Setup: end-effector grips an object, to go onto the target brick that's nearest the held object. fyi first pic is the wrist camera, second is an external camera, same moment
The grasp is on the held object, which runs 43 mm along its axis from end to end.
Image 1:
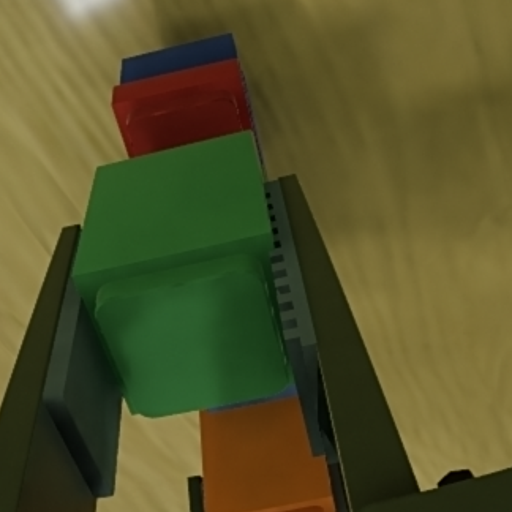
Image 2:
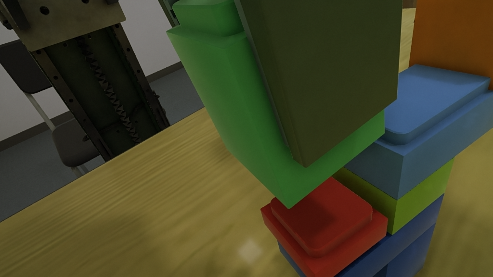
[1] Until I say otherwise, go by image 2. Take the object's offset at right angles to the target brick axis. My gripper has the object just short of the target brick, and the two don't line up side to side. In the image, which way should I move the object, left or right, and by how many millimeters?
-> Right, 4.2 mm
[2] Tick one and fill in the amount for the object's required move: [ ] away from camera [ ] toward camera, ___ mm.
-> Away from camera, 2.4 mm
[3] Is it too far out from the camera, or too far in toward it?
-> Too far in toward the camera, 2.4 mm.
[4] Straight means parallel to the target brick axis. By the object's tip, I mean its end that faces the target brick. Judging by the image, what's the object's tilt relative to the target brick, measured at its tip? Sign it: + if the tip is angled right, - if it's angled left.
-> 6°
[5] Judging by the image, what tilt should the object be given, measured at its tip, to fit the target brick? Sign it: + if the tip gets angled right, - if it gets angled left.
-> -6°
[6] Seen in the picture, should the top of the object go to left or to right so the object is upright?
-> right
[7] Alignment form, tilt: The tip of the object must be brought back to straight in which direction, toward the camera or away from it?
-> The tip must be brought back 4° toward the camera.
